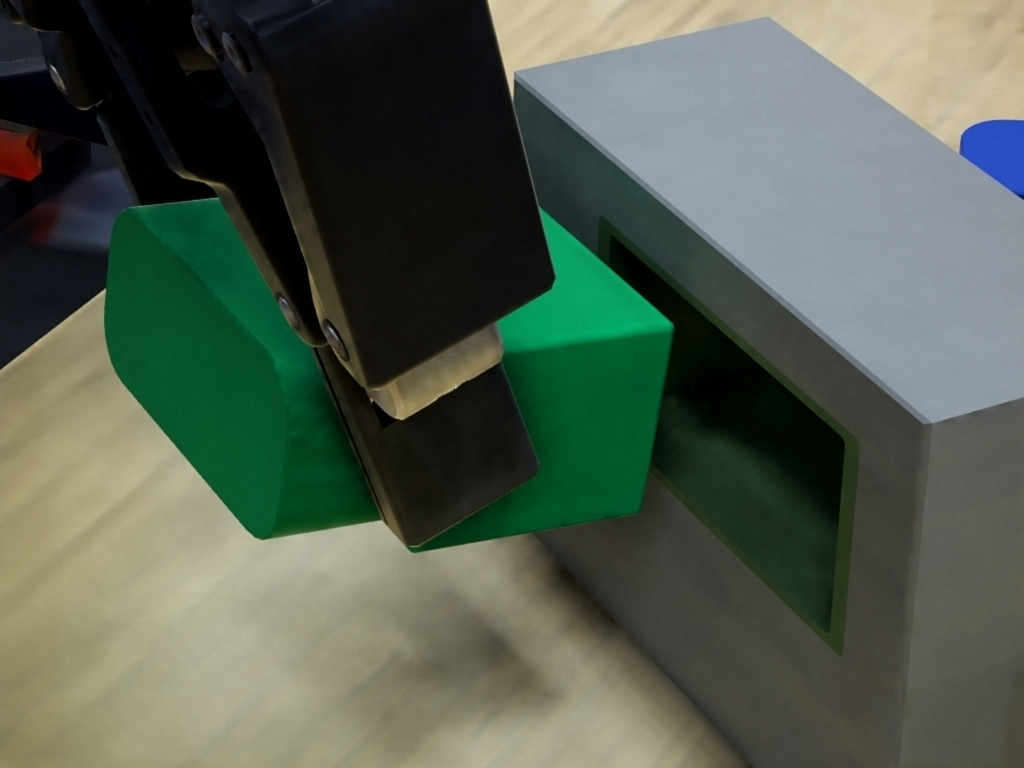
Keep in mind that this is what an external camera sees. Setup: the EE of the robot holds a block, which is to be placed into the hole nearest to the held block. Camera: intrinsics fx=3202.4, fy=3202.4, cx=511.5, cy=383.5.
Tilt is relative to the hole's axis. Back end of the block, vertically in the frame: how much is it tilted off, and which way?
5°, up

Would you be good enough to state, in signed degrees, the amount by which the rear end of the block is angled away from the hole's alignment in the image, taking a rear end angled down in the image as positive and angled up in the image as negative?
-5°

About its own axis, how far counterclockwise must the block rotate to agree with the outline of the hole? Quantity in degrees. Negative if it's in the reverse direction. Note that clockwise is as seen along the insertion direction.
1

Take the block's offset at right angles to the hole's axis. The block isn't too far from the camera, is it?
Yes, it is.

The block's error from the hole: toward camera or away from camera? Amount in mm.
Away from camera, 26.2 mm.

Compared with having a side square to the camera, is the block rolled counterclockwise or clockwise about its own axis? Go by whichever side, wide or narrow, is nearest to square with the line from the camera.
clockwise

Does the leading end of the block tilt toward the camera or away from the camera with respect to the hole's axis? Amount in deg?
away, 6 degrees

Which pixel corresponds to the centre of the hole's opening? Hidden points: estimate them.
[715, 427]

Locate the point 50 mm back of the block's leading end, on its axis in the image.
[244, 362]

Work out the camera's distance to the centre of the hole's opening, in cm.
45.7 cm

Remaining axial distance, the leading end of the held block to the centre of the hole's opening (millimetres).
9.1 mm

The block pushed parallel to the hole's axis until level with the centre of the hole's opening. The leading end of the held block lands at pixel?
[601, 306]

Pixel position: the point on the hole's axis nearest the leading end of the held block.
[660, 442]
